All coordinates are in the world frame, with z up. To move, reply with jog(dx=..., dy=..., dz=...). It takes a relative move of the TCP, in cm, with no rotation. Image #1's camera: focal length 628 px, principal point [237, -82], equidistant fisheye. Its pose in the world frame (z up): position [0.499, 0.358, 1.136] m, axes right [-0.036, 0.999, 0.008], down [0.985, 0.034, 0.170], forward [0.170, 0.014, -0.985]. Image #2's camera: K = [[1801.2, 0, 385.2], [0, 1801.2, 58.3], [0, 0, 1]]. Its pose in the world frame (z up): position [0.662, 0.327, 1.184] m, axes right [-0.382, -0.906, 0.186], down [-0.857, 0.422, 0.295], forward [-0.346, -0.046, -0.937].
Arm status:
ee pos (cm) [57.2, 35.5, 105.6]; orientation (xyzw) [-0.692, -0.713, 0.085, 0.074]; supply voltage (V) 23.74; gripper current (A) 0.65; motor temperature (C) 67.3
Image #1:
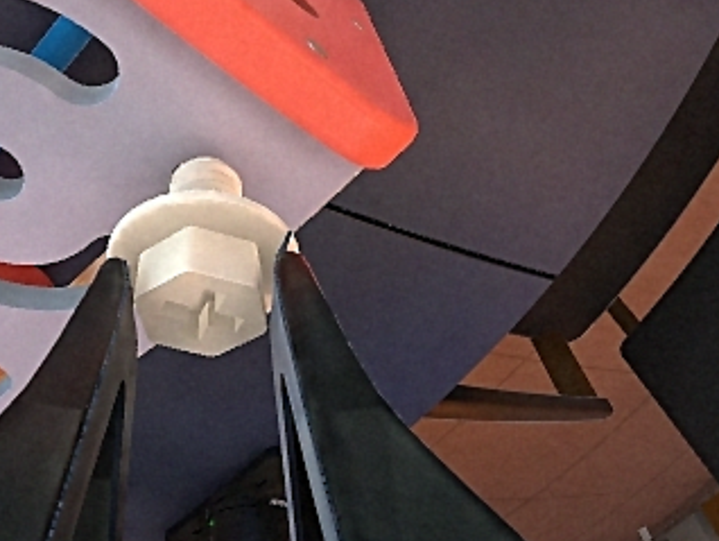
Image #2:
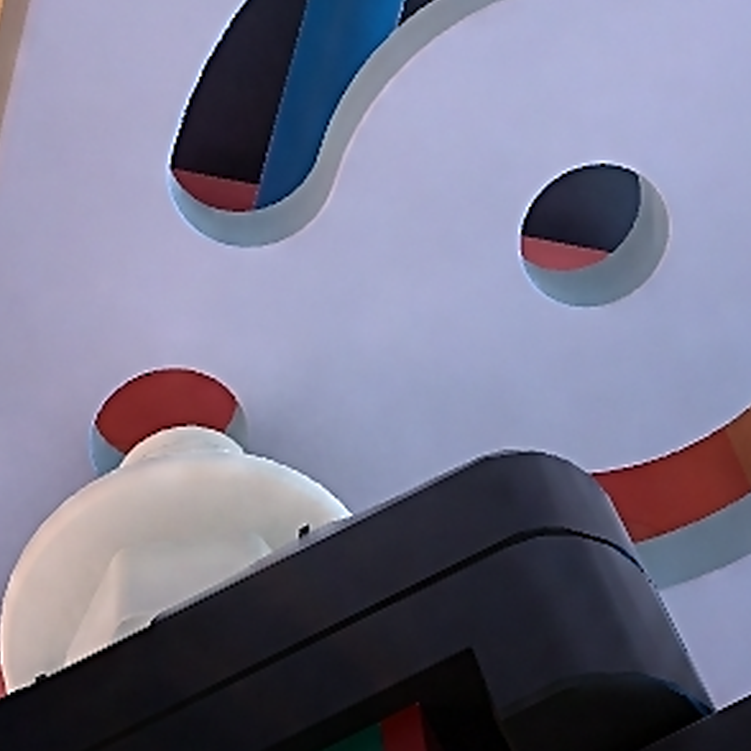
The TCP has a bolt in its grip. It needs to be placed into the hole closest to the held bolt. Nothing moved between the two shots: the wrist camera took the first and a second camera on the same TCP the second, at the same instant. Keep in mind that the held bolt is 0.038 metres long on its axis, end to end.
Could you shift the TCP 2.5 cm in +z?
jog(dx=0.0, dy=0.0, dz=2.5)
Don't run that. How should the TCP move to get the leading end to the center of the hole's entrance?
jog(dx=0.4, dy=0.0, dz=-0.2)
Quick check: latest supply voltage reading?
23.74 V
